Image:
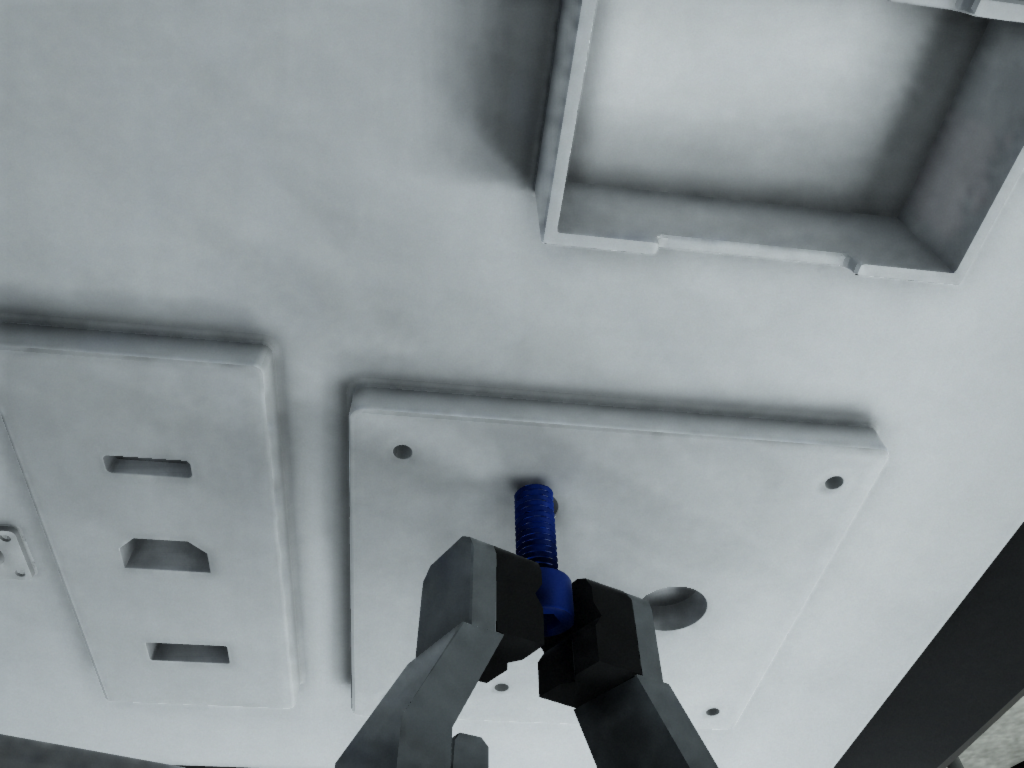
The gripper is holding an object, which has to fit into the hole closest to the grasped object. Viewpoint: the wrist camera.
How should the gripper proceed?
Swing the object's rear end 9 degrees toward the camera, pivoting on its leading end. Move the object 5.6 mm away from the camera. Then push it straight in.
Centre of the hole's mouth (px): (536, 507)
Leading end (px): (533, 494)
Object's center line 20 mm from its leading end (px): (537, 581)
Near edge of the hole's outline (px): (535, 492)
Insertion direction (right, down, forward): [-0.03, -0.60, 0.80]
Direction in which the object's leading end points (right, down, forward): [-0.02, -0.72, 0.69]
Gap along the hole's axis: 1.5 mm
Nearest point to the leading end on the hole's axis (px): (537, 512)
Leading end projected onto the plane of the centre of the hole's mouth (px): (533, 489)
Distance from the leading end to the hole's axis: 5.6 mm
